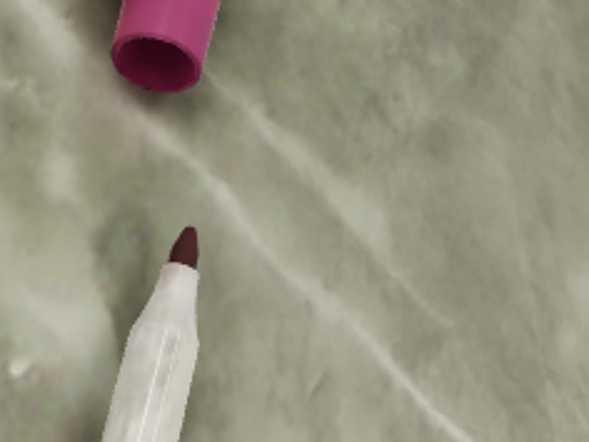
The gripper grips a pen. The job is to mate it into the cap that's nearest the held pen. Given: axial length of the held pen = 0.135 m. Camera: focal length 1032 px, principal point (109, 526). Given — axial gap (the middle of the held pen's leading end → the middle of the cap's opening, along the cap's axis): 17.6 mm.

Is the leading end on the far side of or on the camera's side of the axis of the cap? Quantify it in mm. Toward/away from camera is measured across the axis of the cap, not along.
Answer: far side, 1.7 mm

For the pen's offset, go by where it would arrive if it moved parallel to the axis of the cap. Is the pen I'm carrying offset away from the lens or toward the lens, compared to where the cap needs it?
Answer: It's offset away from the lens.

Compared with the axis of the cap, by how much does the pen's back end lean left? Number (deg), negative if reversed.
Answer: 0

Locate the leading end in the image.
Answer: (191, 227)

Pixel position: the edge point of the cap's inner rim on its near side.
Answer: (160, 39)

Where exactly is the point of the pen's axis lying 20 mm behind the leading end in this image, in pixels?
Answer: (152, 389)

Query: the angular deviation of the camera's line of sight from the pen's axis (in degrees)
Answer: 63°

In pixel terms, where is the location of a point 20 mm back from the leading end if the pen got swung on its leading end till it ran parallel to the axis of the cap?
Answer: (152, 390)

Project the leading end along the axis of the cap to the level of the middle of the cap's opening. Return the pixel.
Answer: (223, 91)
